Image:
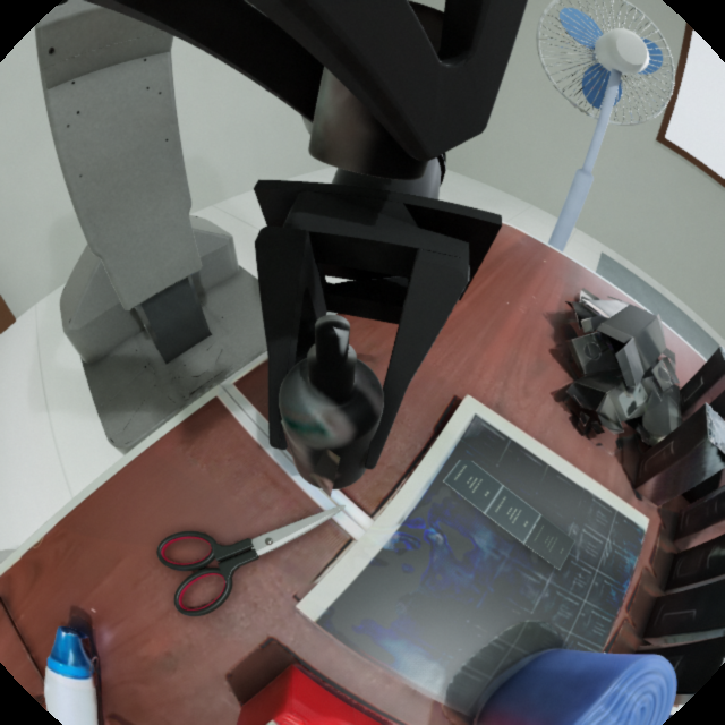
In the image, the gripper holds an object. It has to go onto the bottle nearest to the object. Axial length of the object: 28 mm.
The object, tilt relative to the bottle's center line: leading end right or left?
Left
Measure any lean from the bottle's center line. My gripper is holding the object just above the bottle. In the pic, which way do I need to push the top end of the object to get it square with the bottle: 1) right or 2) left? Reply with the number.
2
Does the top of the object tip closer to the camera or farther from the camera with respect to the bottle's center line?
Farther
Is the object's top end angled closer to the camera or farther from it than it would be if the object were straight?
It's angled farther from the camera.
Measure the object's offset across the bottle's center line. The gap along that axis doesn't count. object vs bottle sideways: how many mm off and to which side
5 mm, right
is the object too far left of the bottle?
no
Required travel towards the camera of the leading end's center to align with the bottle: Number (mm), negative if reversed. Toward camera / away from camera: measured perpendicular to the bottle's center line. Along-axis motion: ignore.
0
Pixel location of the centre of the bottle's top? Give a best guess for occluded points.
(332, 326)
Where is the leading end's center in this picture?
(366, 161)
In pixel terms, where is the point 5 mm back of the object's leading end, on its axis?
(372, 135)
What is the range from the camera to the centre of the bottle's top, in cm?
8.3 cm
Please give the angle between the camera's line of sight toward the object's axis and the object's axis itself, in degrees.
78°
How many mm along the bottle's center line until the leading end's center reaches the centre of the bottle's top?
42 mm
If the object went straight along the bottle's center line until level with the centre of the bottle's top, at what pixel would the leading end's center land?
(353, 328)
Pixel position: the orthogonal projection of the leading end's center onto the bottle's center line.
(335, 159)
